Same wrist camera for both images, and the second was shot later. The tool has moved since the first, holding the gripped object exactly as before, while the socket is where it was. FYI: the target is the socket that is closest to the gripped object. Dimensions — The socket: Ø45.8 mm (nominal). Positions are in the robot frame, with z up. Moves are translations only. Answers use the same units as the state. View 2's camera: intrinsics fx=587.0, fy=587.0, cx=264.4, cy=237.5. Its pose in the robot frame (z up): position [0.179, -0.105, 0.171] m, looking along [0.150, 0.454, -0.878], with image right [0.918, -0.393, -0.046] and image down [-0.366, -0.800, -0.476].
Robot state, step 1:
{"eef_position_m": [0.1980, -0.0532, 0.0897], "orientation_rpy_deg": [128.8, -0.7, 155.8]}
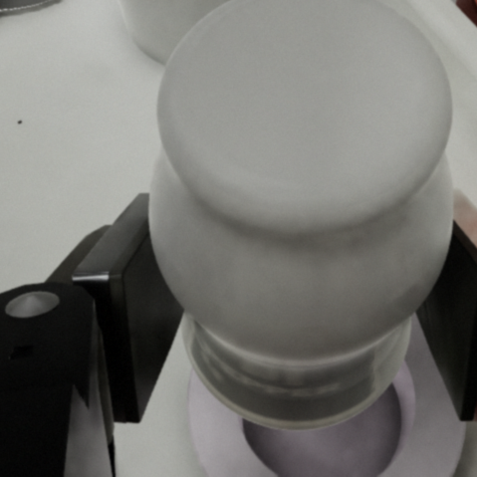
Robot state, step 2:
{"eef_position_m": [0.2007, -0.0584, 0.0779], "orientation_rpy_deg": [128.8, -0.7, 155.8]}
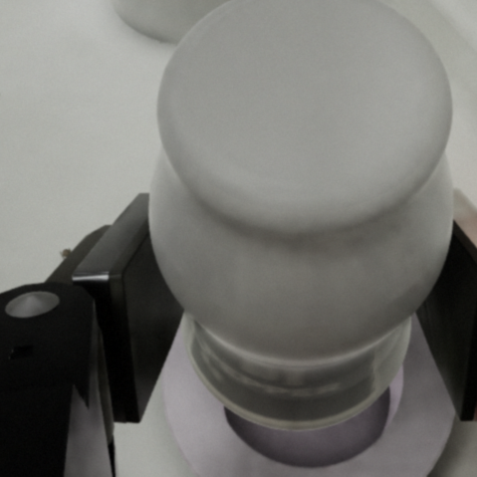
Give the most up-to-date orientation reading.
[128.8, -0.7, 155.8]
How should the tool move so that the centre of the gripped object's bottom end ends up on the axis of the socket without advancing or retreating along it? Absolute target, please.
[0.2025, -0.0615, 0.0779]
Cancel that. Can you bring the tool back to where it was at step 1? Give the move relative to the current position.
[-0.0027, 0.0052, 0.0118]
